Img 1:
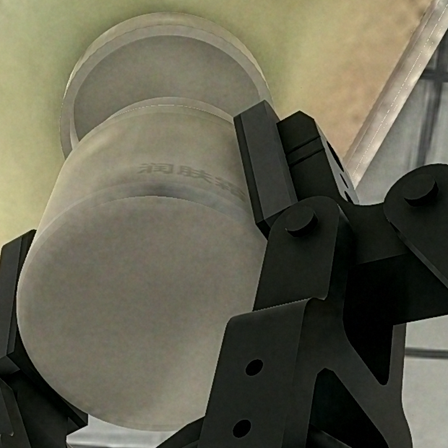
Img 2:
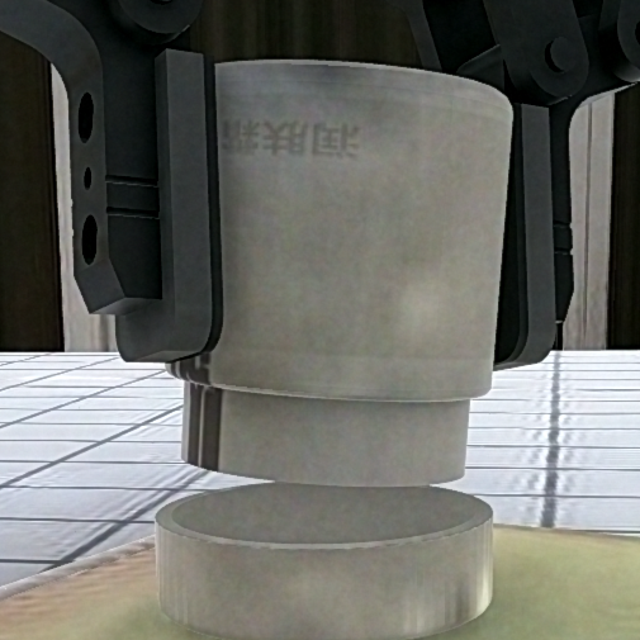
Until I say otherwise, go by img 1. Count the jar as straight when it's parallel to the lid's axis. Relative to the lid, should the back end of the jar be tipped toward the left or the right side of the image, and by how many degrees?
Toward the right side, 4 degrees
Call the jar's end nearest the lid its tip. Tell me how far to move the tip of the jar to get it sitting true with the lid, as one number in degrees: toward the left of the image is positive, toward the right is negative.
4°
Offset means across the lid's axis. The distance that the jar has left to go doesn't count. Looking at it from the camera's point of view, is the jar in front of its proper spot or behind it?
behind
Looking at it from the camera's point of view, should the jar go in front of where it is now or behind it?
front
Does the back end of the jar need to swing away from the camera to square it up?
No
